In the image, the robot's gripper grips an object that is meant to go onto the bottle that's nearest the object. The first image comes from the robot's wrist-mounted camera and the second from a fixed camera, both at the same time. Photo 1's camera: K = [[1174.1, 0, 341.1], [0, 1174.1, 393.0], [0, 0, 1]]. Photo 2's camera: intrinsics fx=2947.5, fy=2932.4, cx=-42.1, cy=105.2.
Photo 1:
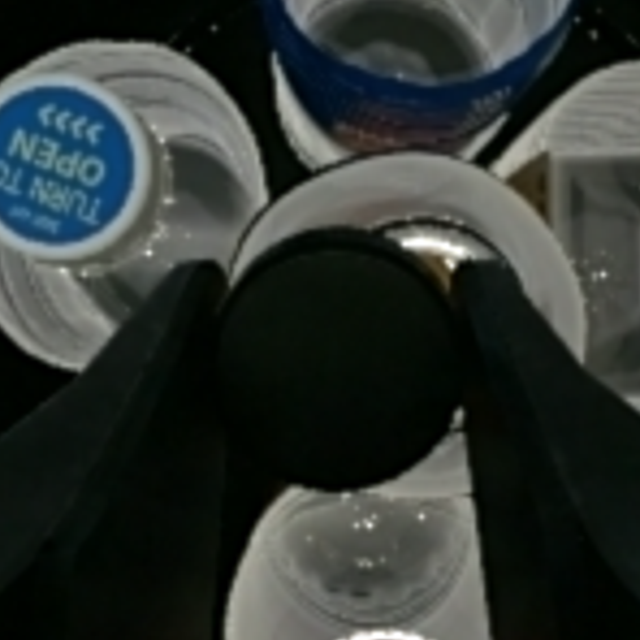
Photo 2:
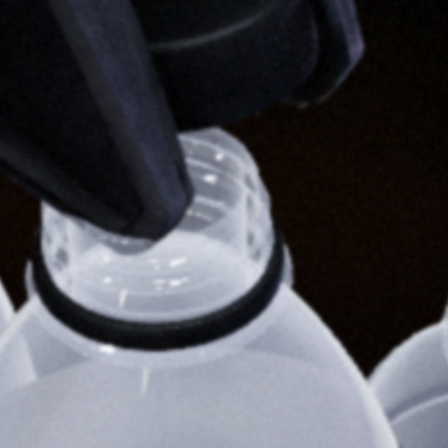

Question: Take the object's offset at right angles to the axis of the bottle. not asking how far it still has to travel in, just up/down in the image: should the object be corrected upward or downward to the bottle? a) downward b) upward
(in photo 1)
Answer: b

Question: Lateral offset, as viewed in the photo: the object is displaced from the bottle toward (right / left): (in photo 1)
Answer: Left

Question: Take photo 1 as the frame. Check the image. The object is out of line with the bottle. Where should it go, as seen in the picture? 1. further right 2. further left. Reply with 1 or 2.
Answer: 1

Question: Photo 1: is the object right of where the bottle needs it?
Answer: no

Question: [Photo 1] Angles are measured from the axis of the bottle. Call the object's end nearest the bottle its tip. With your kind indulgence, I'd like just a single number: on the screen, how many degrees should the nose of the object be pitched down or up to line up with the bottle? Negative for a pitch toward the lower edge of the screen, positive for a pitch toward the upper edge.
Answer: -11°
